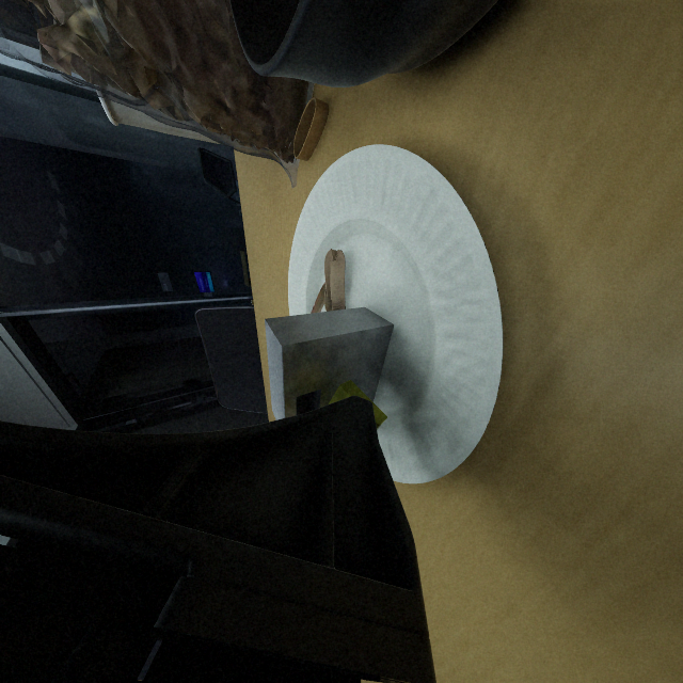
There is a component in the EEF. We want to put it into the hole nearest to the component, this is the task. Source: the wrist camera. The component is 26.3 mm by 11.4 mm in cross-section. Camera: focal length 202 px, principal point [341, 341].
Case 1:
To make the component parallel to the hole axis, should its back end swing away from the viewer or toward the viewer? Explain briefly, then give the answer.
If it were straight, the component would be seen about 55° from end-on
It's seen about 74° from end-on
Its back end leans 74 - 55 = 19° away from the viewer, so its leading end points toward the viewer
Answer: toward

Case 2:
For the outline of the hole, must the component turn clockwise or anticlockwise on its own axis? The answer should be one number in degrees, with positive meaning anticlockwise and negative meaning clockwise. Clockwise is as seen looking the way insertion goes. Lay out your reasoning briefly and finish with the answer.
Across its leading end, its midline runs from [329, 407] to [345, 381]
Matched to the hole, that would run from [332, 405] to [342, 383]
So it's rolled about 14° clockwise
Answer: 14

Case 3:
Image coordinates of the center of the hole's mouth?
[308, 410]

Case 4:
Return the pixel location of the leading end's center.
[337, 395]

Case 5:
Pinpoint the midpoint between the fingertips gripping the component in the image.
[351, 414]

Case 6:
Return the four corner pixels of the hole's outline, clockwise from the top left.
[296, 397], [321, 388], [318, 421], [296, 430]

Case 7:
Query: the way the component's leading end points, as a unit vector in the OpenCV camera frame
[-0.66, -0.61, 0.43]

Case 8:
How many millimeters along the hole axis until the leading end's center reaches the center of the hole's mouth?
4.9 mm

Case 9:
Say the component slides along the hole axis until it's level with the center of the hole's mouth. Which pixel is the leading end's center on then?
[333, 390]

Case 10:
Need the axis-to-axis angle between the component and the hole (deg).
19°
